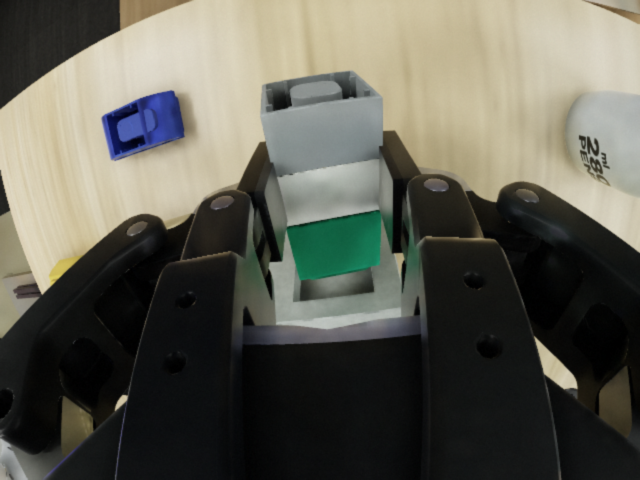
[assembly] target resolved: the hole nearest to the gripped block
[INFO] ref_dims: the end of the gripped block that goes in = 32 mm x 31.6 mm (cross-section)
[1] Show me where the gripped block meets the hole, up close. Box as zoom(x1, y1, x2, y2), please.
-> zoom(120, 100, 500, 480)
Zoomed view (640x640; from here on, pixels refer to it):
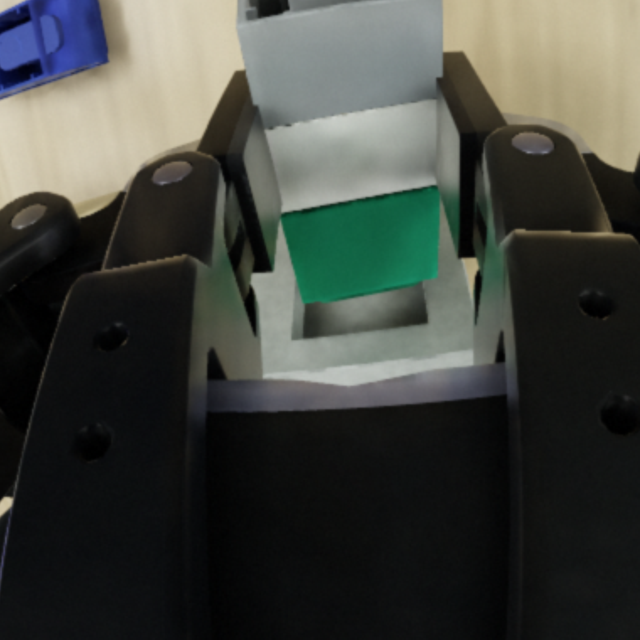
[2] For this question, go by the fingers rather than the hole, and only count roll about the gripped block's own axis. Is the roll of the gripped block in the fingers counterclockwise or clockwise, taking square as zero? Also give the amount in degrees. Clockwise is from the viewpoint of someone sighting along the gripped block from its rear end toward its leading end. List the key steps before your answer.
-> Across its leading end, its midline runs from (308, 266) to (411, 246)
Square in the fingers, that would run from (308, 259) to (412, 252)
So it's rolled about 9° counterclockwise
Answer: counterclockwise, 9°
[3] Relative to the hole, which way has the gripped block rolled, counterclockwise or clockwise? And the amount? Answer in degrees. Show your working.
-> Across its leading end, its midline runs from (308, 266) to (411, 246)
Matched to the hole, that would run from (308, 260) to (412, 251)
So it's rolled about 9° counterclockwise
Answer: counterclockwise, 9°
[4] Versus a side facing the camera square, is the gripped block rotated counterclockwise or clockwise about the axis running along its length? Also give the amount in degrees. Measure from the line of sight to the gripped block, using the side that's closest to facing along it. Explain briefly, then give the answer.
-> Across its leading end, its midline runs from (308, 266) to (411, 246)
Square to the camera, that would run from (308, 261) to (412, 250)
So it's rolled about 6° counterclockwise
Answer: counterclockwise, 6°
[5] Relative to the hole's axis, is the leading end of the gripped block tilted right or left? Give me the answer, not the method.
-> left
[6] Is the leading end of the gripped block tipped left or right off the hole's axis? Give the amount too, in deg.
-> left, 5°
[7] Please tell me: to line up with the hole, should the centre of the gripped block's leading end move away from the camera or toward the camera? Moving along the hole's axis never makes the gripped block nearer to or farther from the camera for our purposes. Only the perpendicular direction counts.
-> away
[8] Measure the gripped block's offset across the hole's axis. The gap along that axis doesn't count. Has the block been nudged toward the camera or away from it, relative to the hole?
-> Toward it
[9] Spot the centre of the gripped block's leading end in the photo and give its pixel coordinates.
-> (360, 256)
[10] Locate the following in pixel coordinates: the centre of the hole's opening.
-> (357, 279)
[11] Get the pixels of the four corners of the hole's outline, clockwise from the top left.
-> (297, 243), (415, 225), (430, 323), (291, 340)
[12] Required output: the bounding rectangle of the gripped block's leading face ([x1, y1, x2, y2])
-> [302, 212, 425, 306]
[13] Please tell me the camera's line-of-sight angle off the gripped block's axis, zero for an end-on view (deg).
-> 43°
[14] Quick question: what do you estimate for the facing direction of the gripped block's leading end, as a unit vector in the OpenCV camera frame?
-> [0.11, 0.71, 0.70]
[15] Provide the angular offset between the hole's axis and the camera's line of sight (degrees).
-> 41°
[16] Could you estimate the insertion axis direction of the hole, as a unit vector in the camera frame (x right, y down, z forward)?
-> [0.20, 0.70, 0.69]
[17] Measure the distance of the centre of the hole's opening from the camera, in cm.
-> 14.1 cm
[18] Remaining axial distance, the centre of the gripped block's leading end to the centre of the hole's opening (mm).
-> 10.9 mm
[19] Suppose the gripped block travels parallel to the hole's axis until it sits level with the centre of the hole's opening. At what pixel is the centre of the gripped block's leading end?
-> (367, 283)
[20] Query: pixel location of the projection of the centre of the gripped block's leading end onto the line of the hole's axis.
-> (350, 252)
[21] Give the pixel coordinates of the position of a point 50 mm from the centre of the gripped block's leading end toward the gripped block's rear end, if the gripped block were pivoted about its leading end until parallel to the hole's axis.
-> (316, 82)
